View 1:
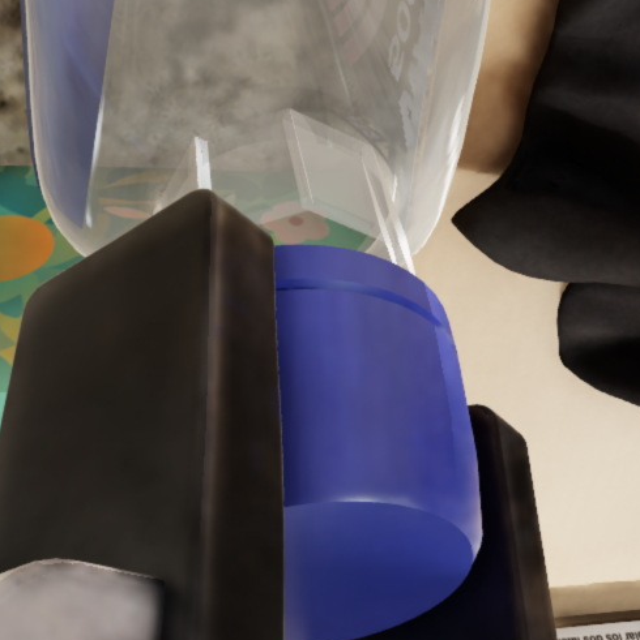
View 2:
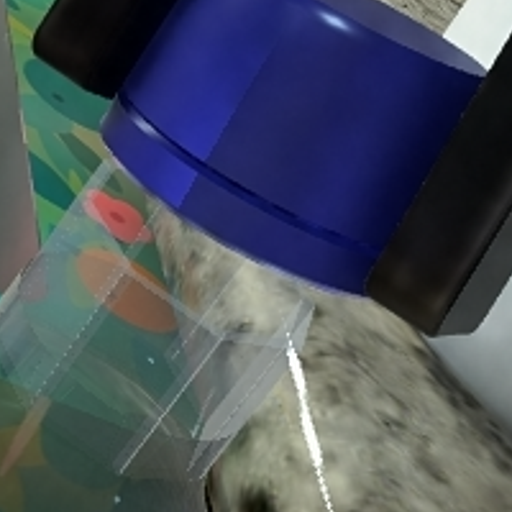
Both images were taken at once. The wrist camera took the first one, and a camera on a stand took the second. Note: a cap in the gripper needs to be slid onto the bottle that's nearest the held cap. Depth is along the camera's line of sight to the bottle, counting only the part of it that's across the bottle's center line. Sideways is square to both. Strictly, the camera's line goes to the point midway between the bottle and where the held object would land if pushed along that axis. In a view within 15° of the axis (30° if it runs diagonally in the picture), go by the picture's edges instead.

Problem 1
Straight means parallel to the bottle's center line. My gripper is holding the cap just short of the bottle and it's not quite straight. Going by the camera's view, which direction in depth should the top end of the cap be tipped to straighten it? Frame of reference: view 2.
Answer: Toward the camera
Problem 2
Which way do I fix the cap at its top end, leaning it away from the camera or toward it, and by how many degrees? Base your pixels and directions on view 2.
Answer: Toward the camera, 9°
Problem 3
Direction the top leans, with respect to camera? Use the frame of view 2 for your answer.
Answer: Away from the camera.
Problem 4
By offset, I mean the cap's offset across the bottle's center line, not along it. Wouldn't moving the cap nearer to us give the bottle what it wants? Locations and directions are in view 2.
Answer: Yes
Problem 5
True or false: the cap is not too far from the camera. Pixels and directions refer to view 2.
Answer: False
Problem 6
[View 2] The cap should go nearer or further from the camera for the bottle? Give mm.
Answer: Nearer, 1.8 mm.
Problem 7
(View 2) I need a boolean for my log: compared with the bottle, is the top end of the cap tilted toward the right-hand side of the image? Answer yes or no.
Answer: no
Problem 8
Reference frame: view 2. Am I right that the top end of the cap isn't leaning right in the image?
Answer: Yes
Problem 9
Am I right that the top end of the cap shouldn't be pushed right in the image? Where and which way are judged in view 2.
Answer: No
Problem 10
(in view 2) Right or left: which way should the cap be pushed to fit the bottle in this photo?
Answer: It should be pushed to the left.
